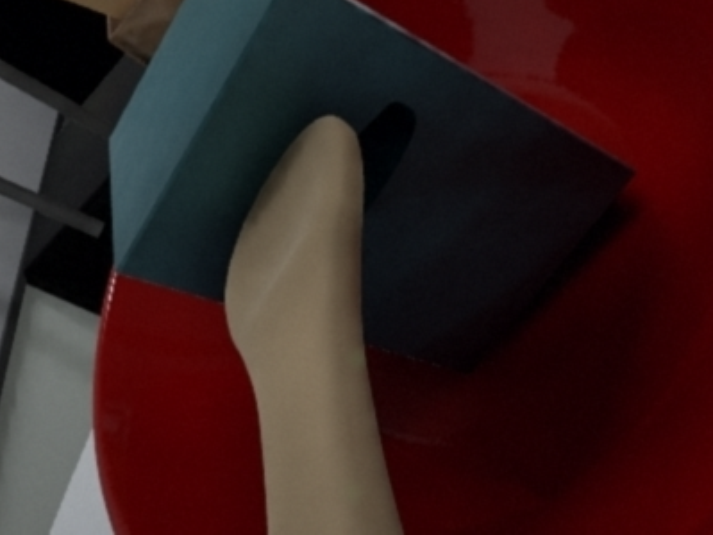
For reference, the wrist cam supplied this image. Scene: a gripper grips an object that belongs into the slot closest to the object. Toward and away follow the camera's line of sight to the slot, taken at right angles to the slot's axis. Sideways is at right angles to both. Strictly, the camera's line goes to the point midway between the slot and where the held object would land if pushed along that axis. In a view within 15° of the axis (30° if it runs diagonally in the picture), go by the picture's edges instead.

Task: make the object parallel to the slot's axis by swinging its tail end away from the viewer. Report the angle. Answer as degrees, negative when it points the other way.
12
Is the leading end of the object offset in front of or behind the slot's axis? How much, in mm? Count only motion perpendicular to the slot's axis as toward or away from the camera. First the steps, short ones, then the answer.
Leading end at (281, 172), slot at (346, 192)
Gap along the axis ≈ 0.4 mm
Pushed straight in, it lands at (280, 171)
Its miss has a component of 53.0 px toward the viewer
Scale that way ≈ 5.06 px/mm
Offset = 53.0 / 5.06 = 10.5 mm
Answer: In front, 10.5 mm
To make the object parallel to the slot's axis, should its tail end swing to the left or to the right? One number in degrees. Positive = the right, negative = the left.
8
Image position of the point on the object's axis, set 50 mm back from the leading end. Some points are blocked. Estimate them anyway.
(323, 464)
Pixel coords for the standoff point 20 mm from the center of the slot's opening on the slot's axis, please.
(403, 273)
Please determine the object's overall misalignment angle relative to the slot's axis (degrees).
14°
